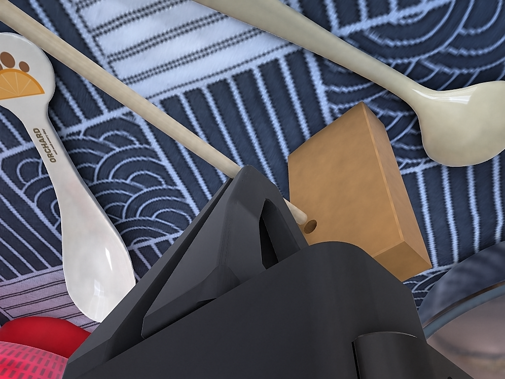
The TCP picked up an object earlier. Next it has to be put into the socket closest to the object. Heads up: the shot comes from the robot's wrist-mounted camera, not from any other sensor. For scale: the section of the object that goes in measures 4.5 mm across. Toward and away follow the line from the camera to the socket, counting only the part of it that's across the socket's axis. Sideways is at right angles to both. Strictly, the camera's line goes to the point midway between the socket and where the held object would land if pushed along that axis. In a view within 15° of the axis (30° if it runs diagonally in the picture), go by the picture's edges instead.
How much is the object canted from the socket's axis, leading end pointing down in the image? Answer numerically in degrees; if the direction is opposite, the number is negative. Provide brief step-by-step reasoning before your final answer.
Leading end at (303, 220)
50 mm back along its center line: (197, 145)
If it were straight, that would be at (199, 134)
The difference has a component of 10.0 px down in the image
At about 3.31 px/mm, that's 10.0 / 3.31 = 3.0 mm
Its back end leans asin(3.0 / 50) = 3° that way, so its leading end points up in the image
Final answer: -3

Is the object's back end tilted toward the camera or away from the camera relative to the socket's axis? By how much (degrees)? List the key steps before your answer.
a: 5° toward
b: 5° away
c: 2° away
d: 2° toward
Leading end at (303, 220)
50 mm back along its center line: (197, 145)
If it were straight, that would be at (199, 134)
The difference has a component of 5.0 px toward the camera
At about 1.08 px/mm, that's 5.0 / 1.08 = 4.6 mm
Its back end leans asin(4.6 / 50) = 5° that way, so its leading end points away from the camera
Final answer: a
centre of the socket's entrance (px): (310, 226)
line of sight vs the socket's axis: 54°
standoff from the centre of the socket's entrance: 4.0 mm
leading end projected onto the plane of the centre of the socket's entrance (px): (310, 225)
